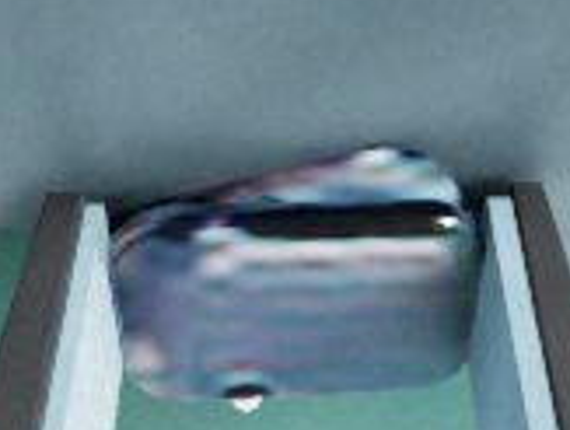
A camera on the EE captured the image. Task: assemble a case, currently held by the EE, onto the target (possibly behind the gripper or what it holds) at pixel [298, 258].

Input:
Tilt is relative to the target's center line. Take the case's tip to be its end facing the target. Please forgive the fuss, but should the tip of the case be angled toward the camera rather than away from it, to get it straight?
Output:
Yes
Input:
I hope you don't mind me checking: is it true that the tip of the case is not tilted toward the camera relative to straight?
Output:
Yes
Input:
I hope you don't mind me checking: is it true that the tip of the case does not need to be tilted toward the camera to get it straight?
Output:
No
